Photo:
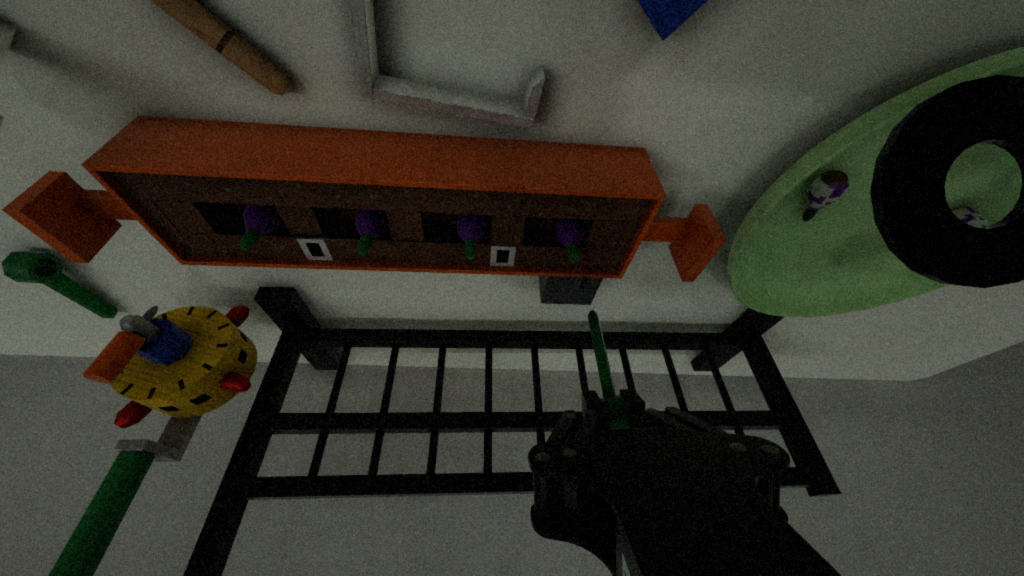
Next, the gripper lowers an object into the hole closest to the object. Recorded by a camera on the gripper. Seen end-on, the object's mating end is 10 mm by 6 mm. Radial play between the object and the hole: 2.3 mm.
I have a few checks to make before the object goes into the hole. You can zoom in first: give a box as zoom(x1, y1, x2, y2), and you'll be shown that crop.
zoom(530, 260, 630, 360)
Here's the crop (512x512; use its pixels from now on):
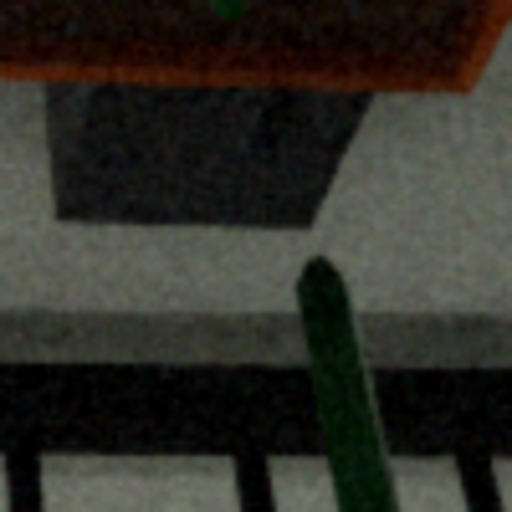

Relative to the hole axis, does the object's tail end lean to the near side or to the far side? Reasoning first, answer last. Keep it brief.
Leading end at (320,269)
30 mm back along its center line: (362,472)
If it were straight, that would be at (361,481)
The difference has a component of 8.3 px to the near side
At about 3.68 px/mm, that's 8.3 / 3.68 = 2.3 mm
Its tail end leans asin(2.3 / 30) = 4° that way, so its leading end points to the far side
Answer: Near side

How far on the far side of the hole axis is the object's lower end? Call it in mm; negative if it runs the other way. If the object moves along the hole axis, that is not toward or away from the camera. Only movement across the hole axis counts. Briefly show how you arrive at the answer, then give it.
Leading end at (320,269), hole at (296,118)
Gap along the axis ≈ 22.8 mm
Pushed straight in, it lands at (292,127)
Its miss has a component of 8.3 px to the far side
Scale that way ≈ 4.33 px/mm
Offset = 8.3 / 4.33 = 1.9 mm
Answer: 1.9

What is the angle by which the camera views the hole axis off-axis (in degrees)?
54

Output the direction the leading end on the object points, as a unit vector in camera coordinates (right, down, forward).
[-0.02, -0.75, 0.66]
